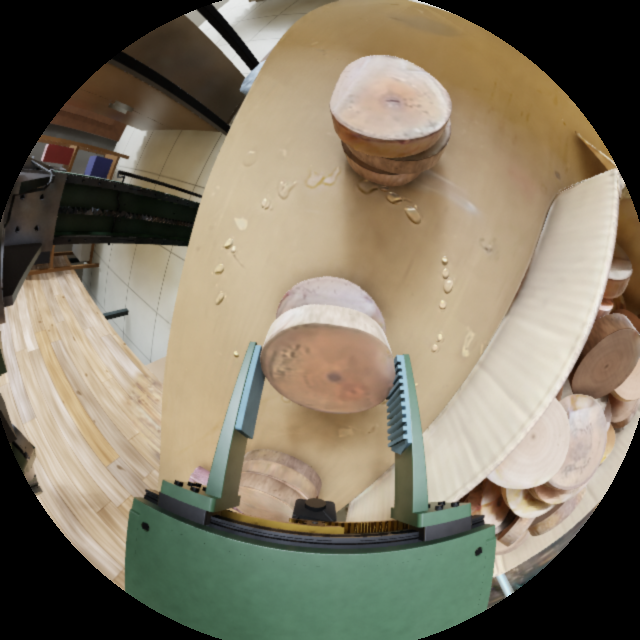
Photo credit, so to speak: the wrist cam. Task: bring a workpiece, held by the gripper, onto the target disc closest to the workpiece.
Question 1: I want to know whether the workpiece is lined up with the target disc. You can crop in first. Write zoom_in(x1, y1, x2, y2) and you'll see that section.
zoom_in(220, 220, 480, 480)
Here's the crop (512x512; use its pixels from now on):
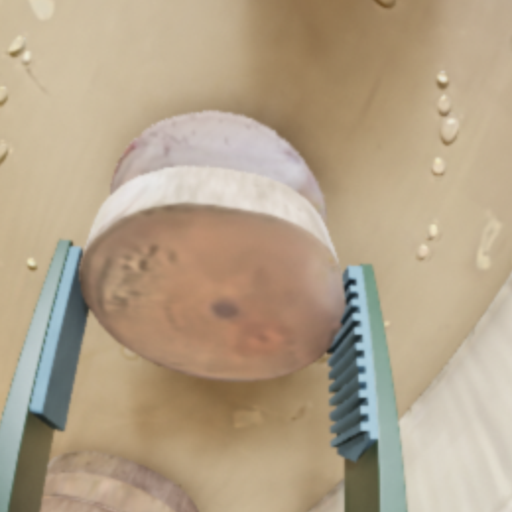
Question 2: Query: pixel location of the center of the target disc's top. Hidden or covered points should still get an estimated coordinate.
(212, 221)
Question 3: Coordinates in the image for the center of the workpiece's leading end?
(213, 267)
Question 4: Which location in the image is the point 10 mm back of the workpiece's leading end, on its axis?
(210, 289)
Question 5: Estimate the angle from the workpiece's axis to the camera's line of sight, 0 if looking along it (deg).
39
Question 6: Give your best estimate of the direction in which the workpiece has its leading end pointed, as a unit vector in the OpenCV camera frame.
[0.09, -0.49, 0.87]
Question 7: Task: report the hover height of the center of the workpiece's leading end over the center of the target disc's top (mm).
12
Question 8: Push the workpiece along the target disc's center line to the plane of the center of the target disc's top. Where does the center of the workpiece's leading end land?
(220, 254)
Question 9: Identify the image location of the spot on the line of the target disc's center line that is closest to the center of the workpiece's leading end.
(204, 231)
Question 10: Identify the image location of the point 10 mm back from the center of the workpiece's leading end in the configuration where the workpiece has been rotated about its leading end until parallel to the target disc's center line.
(206, 279)
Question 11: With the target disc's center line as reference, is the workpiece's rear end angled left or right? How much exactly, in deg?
7 degrees right
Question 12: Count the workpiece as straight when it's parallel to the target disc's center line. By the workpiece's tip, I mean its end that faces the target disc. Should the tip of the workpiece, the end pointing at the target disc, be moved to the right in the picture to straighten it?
Yes
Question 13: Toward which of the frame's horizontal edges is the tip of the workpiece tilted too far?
Toward the top edge
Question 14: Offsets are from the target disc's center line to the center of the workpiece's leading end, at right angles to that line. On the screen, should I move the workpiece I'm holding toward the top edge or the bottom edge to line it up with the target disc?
top
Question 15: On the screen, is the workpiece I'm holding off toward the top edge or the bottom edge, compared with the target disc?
bottom
